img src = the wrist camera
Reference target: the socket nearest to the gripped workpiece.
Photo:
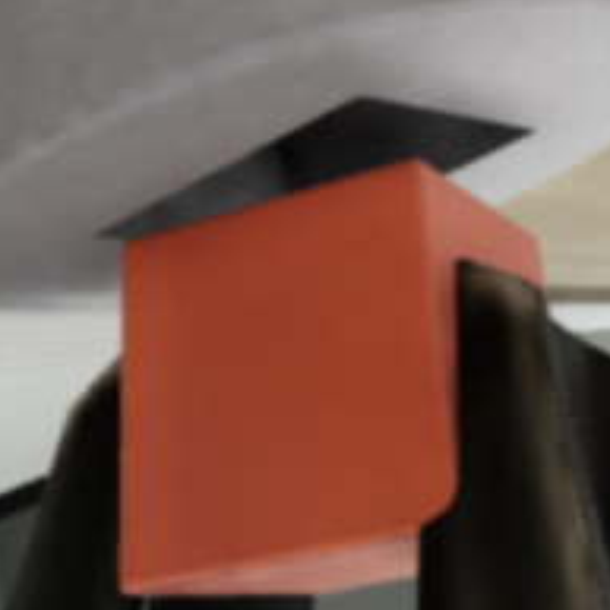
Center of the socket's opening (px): (326, 181)
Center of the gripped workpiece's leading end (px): (342, 237)
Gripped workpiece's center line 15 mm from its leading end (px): (356, 403)
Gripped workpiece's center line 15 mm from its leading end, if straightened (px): (384, 400)
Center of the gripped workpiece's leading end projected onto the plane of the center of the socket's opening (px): (328, 185)

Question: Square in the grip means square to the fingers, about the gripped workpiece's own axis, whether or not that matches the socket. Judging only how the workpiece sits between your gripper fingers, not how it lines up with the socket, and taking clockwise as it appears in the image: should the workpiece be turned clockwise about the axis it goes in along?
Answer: No

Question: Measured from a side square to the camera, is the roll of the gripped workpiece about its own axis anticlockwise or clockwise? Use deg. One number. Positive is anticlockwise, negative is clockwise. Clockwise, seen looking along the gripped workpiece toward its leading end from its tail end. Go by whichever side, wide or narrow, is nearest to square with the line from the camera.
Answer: +26

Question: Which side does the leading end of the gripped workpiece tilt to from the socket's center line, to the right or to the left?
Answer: Right

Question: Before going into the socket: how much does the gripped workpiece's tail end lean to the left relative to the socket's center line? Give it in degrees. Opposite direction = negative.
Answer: +9

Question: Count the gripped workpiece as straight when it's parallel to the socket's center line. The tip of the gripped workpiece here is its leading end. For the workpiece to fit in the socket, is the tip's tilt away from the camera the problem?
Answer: Yes

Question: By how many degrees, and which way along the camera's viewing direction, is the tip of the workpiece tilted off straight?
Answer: 5° away from the camera

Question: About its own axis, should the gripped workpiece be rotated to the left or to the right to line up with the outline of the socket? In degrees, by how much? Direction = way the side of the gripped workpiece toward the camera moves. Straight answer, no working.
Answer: 10 degrees left

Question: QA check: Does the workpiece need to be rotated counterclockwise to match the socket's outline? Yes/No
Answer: Yes
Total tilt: 11 degrees
